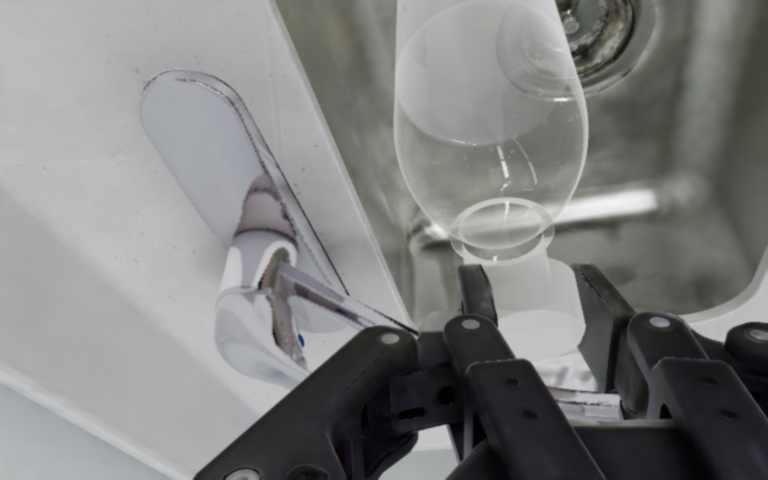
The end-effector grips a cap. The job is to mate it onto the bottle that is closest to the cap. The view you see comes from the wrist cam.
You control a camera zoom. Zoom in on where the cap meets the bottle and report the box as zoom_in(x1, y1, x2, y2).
zoom_in(390, 120, 610, 340)
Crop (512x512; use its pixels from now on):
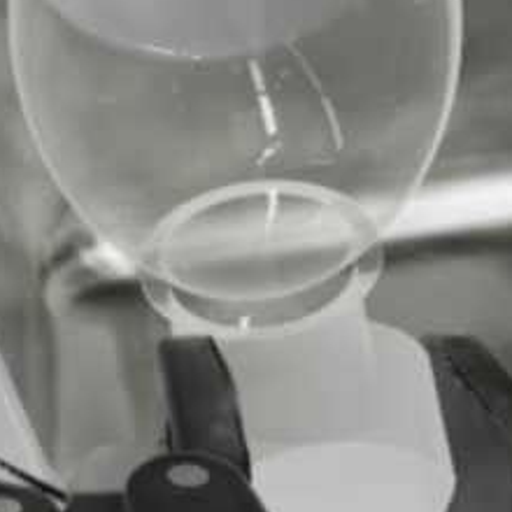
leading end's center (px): (312, 385)
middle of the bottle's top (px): (260, 272)
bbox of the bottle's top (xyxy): [140, 191, 383, 342]
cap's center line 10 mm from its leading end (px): (322, 453)
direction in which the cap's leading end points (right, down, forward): [0.03, -0.79, 0.61]
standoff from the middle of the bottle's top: 19.8 mm
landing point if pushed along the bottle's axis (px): (294, 265)
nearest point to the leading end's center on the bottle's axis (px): (276, 391)
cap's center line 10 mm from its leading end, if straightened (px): (322, 452)
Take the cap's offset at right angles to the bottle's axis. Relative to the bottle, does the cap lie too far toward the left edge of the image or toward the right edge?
It lies too far toward the right edge.
